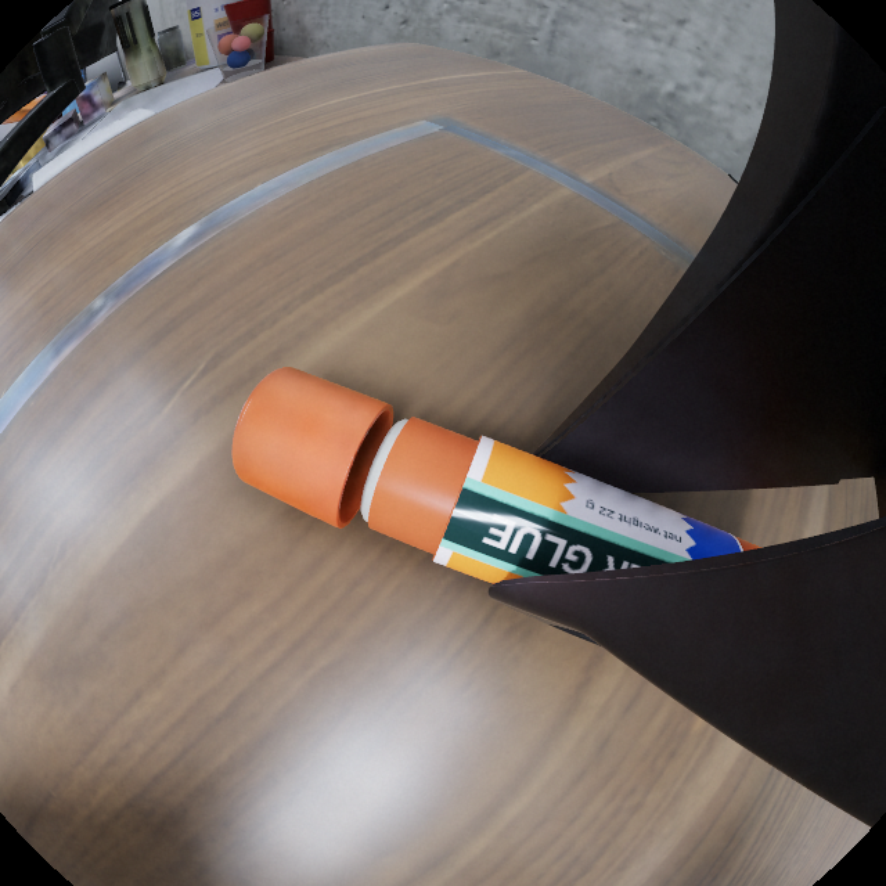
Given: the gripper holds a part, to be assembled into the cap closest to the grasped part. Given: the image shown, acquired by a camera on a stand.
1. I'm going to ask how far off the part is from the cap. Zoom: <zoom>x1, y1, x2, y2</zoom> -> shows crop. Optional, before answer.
<zoom>270, 200, 810, 740</zoom>
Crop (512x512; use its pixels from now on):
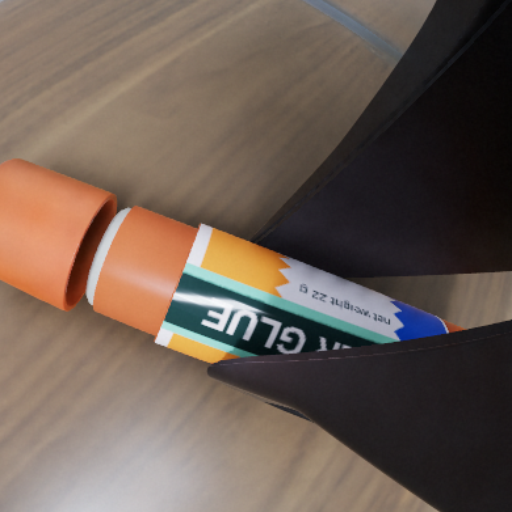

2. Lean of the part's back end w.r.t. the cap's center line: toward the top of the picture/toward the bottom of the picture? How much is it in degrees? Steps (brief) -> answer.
Leading end at (106, 254)
50 mm back along its center line: (315, 333)
If it were straight, that would be at (312, 334)
The difference has a component of 1.6 px toward the top of the picture
At about 4.4 px/mm, that's 1.6 / 4.4 = 0.4 mm
Its back end leans asin(0.4 / 50) = 0° that way
So: 0°

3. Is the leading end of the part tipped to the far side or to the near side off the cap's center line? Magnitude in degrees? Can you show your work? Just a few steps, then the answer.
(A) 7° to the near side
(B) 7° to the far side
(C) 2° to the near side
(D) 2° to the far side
Leading end at (106, 254)
50 mm back along its center line: (315, 333)
If it were straight, that would be at (312, 334)
The difference has a component of 2.9 px to the near side
At about 1.74 px/mm, that's 2.9 / 1.74 = 1.7 mm
Its back end leans asin(1.7 / 50) = 2° that way, so its leading end points to the far side
So: D
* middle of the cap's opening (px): (92, 253)
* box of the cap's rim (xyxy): [66, 199, 115, 306]
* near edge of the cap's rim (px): (79, 248)
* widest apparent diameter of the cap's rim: 116 px
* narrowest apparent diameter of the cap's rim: 24 px
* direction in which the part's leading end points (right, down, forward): [-0.93, -0.36, 0.08]
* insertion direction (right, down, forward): [-0.93, -0.37, 0.05]
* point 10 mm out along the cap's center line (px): (134, 271)
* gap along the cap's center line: 2.7 mm
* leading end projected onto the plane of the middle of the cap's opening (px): (95, 250)
